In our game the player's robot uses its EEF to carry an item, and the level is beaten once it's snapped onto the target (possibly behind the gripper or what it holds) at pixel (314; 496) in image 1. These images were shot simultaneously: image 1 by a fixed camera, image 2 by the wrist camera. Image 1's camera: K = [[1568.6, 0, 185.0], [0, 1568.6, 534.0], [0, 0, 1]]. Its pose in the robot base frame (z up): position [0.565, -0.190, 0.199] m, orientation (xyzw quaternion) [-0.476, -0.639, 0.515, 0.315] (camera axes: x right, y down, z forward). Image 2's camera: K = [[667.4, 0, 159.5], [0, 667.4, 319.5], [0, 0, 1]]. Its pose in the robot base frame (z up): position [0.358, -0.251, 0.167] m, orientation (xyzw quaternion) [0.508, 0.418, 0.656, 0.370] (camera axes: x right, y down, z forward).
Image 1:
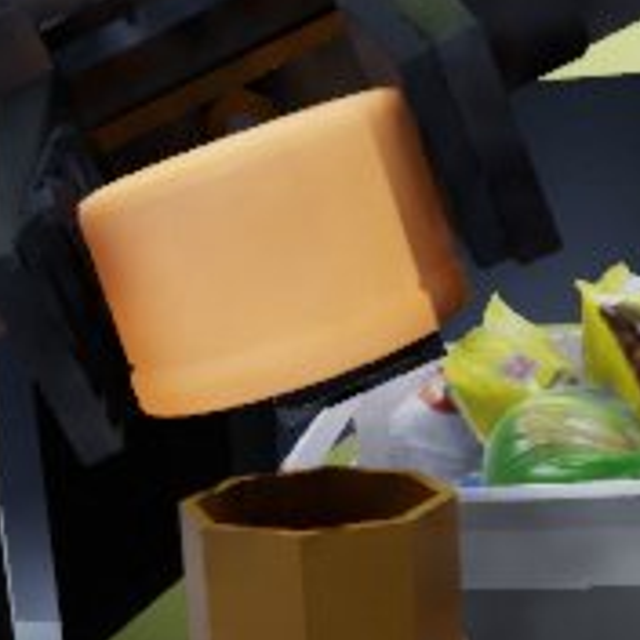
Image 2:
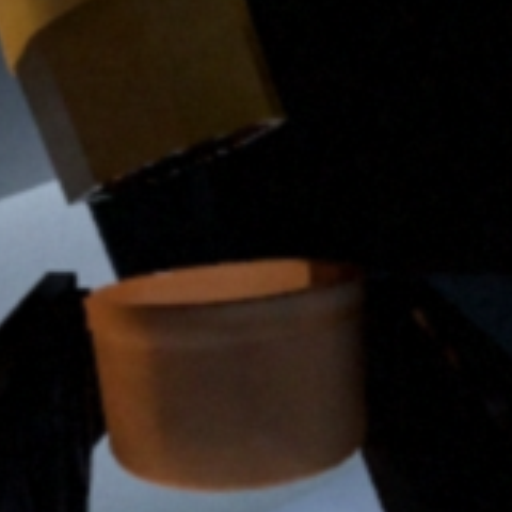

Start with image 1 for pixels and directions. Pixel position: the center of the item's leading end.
[304, 348]

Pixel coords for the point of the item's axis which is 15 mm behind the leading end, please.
[249, 187]

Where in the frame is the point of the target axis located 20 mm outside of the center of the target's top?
[299, 279]

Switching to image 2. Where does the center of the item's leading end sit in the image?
[220, 280]

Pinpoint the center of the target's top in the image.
[177, 164]

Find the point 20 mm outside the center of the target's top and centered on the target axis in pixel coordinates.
[239, 331]

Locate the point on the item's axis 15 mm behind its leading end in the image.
[232, 406]

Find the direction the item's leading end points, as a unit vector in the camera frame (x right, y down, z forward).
[-0.11, -0.98, -0.19]

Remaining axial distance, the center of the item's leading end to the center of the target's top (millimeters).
13.8 mm

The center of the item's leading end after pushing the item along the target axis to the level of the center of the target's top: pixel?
[177, 164]

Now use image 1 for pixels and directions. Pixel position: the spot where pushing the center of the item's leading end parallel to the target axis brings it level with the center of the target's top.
[314, 497]

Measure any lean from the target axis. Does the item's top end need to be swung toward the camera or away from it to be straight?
The top end needs to be swung away from the camera.

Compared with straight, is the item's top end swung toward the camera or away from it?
The top end is swung toward the camera.

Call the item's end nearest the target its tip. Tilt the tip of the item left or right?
Left

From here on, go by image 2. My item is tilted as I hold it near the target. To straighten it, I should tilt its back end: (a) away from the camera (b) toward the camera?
b
